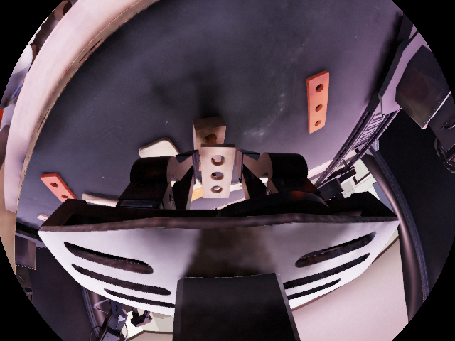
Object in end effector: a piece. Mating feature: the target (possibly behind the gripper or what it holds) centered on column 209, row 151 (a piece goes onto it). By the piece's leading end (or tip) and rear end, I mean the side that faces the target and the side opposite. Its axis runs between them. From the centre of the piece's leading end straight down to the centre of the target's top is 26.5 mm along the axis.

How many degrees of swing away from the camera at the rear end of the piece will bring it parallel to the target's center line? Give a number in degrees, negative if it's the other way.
+18
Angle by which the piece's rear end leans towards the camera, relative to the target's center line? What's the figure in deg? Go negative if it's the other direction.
+18
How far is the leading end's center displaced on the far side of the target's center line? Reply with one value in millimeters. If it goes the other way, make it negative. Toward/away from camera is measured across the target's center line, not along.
0
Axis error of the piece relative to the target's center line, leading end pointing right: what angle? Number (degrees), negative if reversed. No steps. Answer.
+11
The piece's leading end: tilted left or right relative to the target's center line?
right
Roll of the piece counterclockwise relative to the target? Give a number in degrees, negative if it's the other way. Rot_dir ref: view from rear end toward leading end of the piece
-1
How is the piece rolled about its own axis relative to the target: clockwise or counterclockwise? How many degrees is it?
1° clockwise
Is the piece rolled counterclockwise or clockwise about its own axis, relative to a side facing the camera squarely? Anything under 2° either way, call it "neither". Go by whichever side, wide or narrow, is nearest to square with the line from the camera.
clockwise
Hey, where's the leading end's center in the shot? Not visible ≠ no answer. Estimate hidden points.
(216, 173)
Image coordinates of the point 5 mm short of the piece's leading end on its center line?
(216, 176)
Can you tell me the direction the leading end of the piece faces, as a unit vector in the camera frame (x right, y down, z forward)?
[-0.08, -0.70, 0.71]
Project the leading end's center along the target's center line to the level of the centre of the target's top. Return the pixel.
(209, 152)
